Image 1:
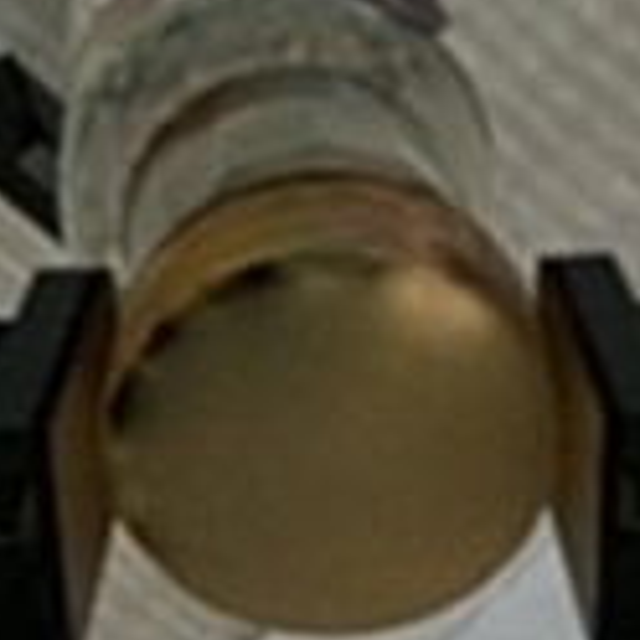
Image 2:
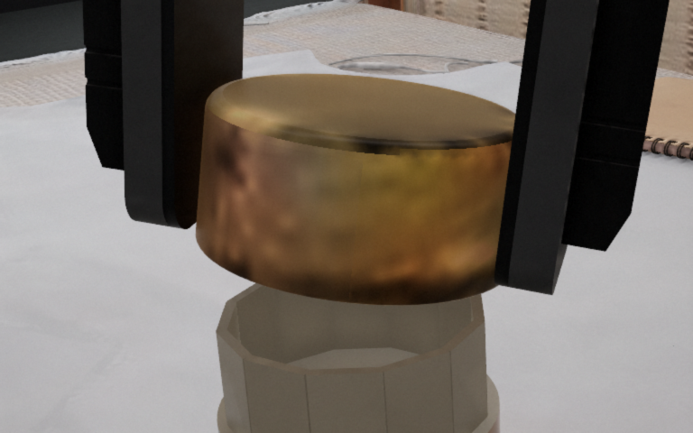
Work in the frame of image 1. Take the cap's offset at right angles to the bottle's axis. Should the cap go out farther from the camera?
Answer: No
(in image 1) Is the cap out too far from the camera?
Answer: Yes
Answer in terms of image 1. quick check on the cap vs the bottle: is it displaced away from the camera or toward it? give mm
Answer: away from the camera, 2.1 mm
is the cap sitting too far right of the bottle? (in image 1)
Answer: no
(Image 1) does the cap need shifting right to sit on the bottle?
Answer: yes
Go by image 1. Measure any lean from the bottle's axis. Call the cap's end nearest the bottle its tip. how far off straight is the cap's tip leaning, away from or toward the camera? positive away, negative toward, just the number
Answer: -2.7°
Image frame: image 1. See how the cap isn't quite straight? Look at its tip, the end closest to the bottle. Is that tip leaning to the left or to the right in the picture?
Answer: Right
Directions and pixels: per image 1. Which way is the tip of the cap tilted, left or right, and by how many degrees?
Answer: Right, 9.6 degrees
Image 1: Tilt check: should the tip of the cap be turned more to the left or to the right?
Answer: left
